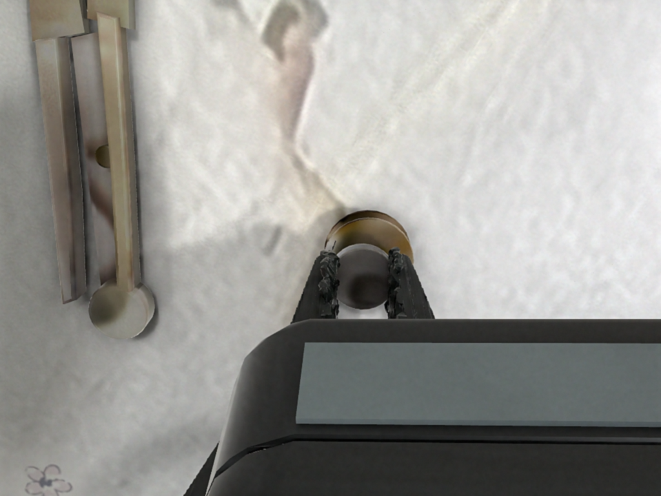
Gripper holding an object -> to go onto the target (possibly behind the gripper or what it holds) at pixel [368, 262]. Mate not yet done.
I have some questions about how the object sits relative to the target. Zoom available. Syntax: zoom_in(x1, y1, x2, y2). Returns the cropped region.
zoom_in(250, 180, 440, 370)
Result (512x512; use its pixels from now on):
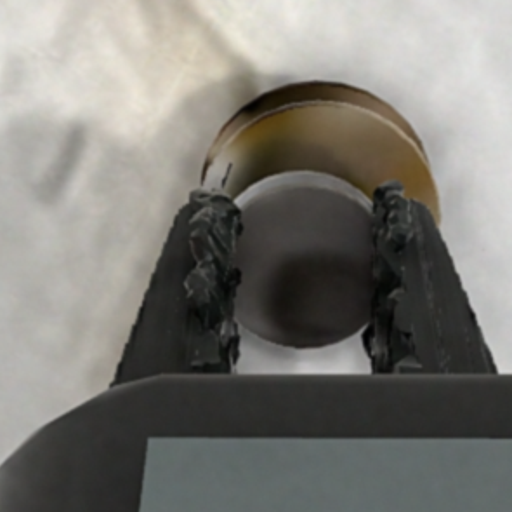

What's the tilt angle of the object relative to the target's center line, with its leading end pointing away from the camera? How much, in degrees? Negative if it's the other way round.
-1.8

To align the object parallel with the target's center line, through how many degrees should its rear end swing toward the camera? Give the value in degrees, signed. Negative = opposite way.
1.8

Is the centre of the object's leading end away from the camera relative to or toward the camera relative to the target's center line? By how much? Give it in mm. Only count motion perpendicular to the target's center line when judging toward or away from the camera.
2.6 mm away

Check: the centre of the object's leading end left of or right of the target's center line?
left

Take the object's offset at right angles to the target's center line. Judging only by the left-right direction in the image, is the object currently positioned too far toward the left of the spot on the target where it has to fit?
Yes

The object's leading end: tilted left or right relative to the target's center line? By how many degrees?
1.0 deg right

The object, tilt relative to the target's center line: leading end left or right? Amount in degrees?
1.0 deg right

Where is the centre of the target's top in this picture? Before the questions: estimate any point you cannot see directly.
[319, 220]

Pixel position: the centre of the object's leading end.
[302, 252]

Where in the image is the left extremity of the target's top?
[197, 231]

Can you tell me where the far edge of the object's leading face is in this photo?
[309, 331]

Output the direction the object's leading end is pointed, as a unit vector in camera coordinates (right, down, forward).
[0.04, -0.35, 0.94]

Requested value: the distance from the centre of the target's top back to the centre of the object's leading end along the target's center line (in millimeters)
1.3

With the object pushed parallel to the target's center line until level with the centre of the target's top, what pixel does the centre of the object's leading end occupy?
[301, 247]
